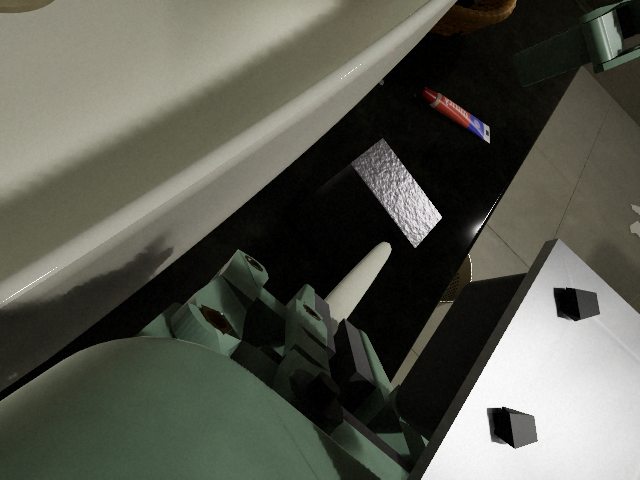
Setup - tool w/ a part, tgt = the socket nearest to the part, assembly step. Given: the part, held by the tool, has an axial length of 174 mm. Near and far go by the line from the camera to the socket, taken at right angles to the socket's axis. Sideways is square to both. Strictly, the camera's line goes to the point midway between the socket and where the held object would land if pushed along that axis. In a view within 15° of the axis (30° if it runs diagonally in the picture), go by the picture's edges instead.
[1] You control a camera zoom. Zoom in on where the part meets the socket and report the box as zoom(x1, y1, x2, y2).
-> zoom(330, 200, 450, 320)
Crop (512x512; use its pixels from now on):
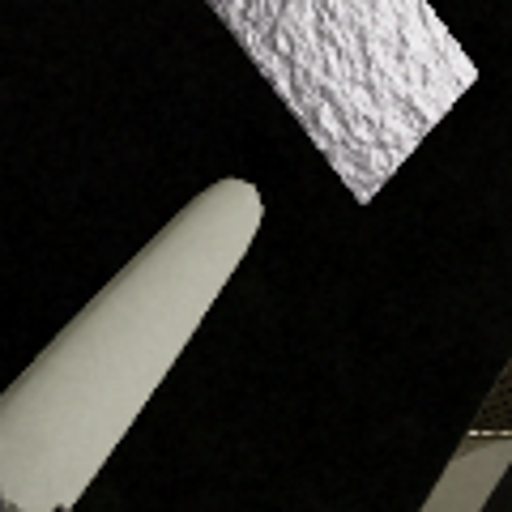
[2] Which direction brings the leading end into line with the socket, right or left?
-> left
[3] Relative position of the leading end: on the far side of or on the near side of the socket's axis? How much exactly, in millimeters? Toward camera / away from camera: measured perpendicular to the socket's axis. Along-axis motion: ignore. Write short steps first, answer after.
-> Leading end at (250, 186), socket at (260, 160)
Gap along the axis ≈ 8.9 mm
Pushed straight in, it lands at (292, 142)
Its miss has a component of 34.3 px to the near side
Scale that way ≈ 6.13 px/mm
Offset = 34.3 / 6.13 = 5.6 mm
=> near side, 5.6 mm
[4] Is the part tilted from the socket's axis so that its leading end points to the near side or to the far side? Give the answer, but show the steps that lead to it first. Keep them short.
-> If it were straight, the part would be seen about 49° from end-on
It's seen about 57° from end-on
Its tail end leans 57 - 49 = 8° to the far side, so its leading end points to the near side
=> near side
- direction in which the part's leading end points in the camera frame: [0.60, -0.65, 0.47]
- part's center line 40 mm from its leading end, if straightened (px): (33, 418)
